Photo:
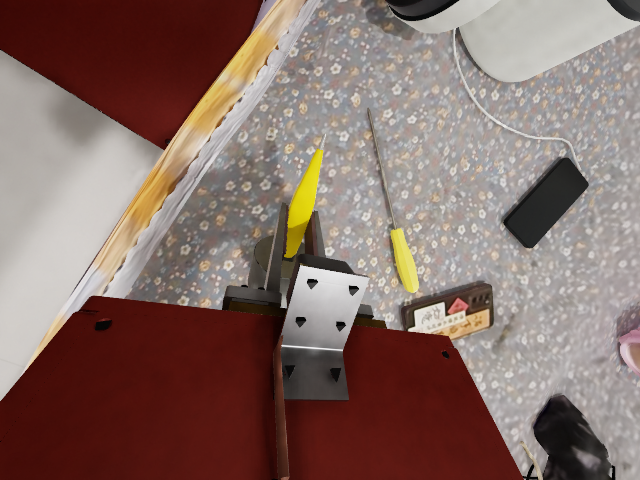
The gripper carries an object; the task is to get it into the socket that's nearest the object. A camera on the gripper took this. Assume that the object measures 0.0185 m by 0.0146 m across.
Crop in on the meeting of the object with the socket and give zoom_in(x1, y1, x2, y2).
zoom_in(240, 180, 340, 280)
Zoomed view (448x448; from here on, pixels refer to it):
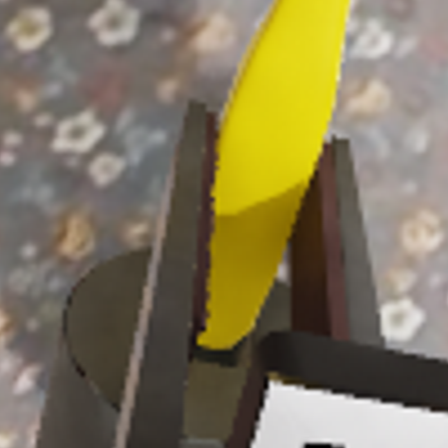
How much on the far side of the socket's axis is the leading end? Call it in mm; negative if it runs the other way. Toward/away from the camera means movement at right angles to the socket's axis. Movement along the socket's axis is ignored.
0.1
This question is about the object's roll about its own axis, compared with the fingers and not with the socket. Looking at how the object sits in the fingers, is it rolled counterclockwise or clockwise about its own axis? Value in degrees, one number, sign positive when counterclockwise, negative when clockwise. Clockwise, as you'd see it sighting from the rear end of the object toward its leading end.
-4
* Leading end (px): (206, 330)
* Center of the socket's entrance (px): (205, 335)
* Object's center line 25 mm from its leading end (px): (235, 239)
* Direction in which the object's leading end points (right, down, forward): [-0.32, 0.75, 0.58]
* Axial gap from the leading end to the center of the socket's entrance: 1.3 mm
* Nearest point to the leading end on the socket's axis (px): (207, 330)
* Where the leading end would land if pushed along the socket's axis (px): (204, 334)
